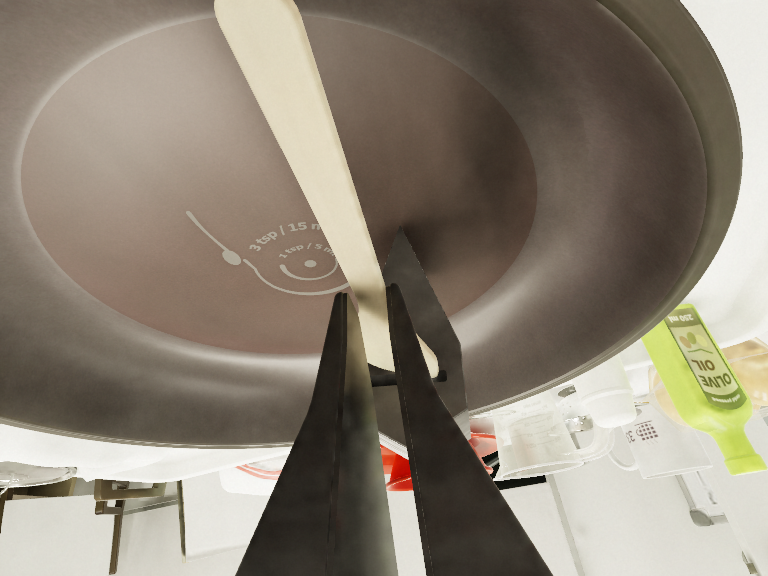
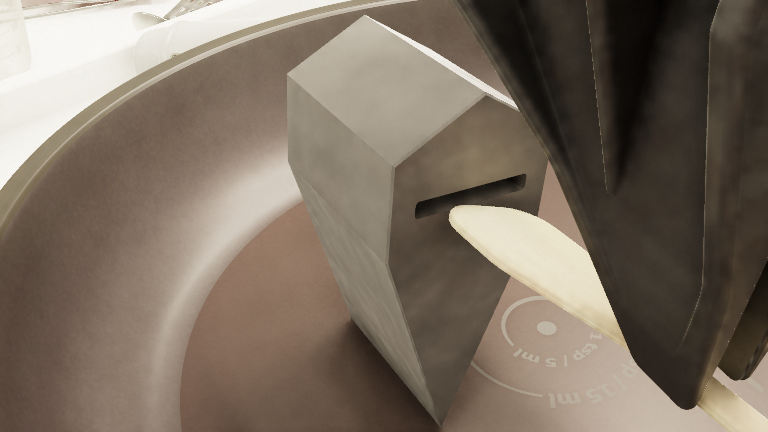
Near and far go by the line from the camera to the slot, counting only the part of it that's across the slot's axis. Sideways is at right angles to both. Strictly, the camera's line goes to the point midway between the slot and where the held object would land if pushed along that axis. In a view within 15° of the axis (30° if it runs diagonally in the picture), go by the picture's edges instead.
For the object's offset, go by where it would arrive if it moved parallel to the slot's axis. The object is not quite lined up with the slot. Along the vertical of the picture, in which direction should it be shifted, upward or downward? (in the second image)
Upward
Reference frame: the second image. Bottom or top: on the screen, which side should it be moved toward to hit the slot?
top
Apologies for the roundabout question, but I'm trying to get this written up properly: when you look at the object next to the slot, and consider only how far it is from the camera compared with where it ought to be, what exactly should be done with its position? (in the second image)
Move it closer to the camera
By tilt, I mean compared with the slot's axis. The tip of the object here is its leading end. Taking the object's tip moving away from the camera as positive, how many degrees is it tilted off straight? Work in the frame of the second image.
3°
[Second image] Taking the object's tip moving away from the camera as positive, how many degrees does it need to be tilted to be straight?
-3°
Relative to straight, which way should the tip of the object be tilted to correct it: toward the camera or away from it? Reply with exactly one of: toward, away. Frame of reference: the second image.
toward
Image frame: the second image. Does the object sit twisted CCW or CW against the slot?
It sits twisted 17° CW.
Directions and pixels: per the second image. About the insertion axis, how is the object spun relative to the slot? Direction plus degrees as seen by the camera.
CW 17°
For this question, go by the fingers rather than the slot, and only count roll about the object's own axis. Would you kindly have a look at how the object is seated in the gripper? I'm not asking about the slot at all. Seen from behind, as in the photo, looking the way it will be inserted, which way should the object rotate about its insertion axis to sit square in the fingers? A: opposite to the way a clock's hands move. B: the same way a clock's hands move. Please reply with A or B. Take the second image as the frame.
A
